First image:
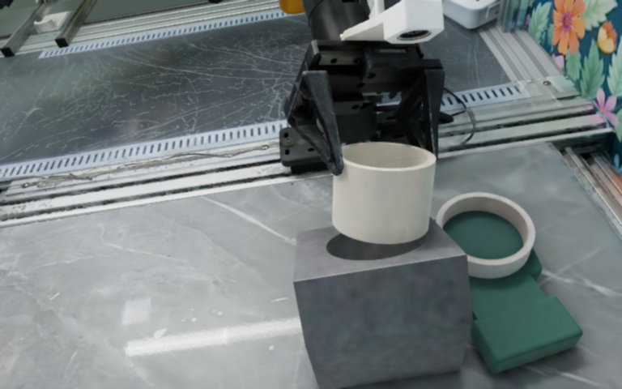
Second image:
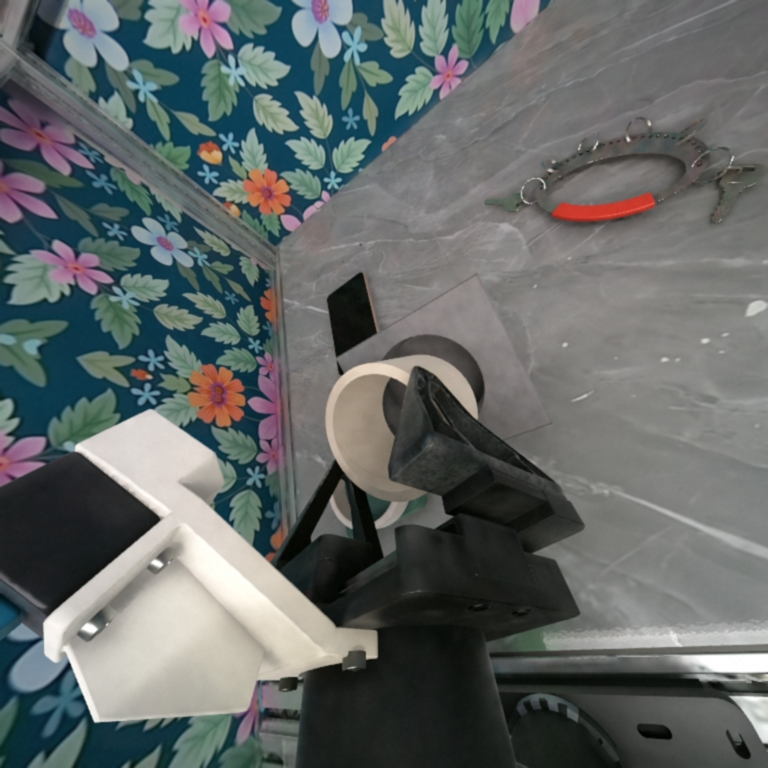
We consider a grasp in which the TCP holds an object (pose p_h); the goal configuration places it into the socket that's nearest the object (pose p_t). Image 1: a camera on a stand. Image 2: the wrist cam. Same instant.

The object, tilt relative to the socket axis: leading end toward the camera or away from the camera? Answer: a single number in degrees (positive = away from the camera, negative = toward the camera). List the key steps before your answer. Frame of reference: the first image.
If it were straight, the object would be seen about 72° from end-on
It's seen about 65° from end-on
Its back end leans 72 - 65 = 7° toward the camera, so its leading end points away from the camera
Answer: +7

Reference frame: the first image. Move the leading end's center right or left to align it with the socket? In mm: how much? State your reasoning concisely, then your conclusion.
Leading end at (379, 221), socket at (375, 240)
Gap along the axis ≈ 12.1 mm
Pushed straight in, it lands at (381, 235)
Its miss has a component of 6.6 px right
Scale that way ≈ 1.2 px/mm
Offset = 6.6 / 1.2 = 5.5 mm
Answer: left, 5.5 mm

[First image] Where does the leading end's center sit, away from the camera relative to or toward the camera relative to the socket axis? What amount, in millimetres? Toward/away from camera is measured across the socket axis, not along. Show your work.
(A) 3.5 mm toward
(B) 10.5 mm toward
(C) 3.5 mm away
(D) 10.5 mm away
The first image: leading end at (379, 221), socket at (375, 240)
The second image: leading end at (421, 409), socket at (426, 389)
Let g be the gap along the axis, d the offset away from the first image's camera, and s the offset to the right in the first image
s ≈ 5.5 mm
In the first image it looks 14.9 mm out along the axis: 0.94 g + 0.34 d = 14.9
In the second image it looks 6.0 mm across the axis (right is positive): 0.85 d - 0.53 s = 6.0
Solving: g = 12.1 mm, d = 10.5 mm
Answer: D

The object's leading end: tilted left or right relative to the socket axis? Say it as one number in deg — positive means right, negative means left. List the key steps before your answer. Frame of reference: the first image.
Leading end at (379, 221)
50 mm back along its center line: (383, 165)
If it were straight, that would be at (371, 163)
The difference has a component of 11.4 px right
At about 1.25 px/mm, that's 11.4 / 1.25 = 9.1 mm
Its back end leans asin(9.1 / 50) = 10° that way, so its leading end points left
Answer: -10

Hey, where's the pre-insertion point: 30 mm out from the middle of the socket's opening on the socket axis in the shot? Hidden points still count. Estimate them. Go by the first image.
(370, 205)

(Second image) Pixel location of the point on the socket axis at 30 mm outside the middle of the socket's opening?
(418, 400)

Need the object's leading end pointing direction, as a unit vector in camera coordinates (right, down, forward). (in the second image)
[0.52, -0.16, 0.84]

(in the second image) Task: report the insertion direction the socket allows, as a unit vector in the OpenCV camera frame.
[0.33, -0.23, 0.92]

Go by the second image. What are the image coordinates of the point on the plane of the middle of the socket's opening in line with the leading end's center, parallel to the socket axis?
(425, 404)

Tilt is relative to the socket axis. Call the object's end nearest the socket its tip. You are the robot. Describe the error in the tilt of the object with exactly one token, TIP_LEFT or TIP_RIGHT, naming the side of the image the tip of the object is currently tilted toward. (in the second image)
TIP_RIGHT

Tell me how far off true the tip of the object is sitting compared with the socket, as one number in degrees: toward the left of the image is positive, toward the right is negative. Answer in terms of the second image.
-13°
